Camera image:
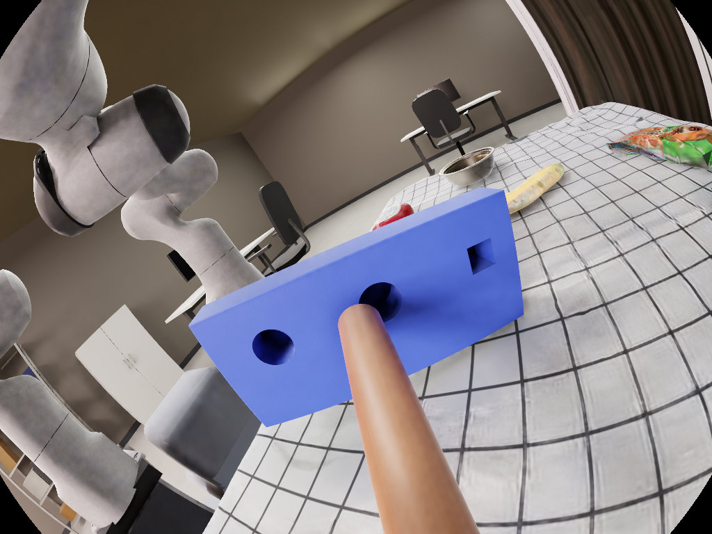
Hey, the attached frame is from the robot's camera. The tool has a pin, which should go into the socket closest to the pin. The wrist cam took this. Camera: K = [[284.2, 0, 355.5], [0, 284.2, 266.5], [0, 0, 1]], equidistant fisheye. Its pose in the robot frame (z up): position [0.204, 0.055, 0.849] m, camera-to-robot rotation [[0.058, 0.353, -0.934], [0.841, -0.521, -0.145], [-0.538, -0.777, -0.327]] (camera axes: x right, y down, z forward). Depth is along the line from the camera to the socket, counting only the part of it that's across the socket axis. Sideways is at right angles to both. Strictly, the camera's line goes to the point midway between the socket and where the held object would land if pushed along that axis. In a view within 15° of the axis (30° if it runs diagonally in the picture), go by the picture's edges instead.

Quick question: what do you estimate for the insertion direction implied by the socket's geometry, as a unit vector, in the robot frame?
[-0.99, -0.12, 0.00]
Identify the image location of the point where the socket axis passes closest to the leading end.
[385, 310]
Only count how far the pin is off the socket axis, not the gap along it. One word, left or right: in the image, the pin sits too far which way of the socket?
left
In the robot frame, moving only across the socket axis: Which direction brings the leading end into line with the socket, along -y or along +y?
+y
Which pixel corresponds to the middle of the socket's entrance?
[380, 303]
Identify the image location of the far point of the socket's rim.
[388, 320]
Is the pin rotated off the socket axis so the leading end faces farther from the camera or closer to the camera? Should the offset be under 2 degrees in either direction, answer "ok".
closer
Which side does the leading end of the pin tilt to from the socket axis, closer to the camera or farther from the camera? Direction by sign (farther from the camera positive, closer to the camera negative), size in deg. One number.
-3
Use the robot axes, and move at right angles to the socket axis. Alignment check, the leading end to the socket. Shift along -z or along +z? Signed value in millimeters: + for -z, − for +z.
3
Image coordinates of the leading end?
[359, 322]
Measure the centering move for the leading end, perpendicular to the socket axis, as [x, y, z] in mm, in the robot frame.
[-1.9, 16.3, -3.2]
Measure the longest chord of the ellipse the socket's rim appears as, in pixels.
45 px
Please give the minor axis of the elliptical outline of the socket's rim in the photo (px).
39 px
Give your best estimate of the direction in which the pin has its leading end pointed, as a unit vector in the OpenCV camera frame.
[-0.16, -0.35, 0.92]
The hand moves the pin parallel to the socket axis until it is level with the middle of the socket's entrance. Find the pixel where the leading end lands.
[356, 313]
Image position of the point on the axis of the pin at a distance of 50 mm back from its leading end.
[378, 378]
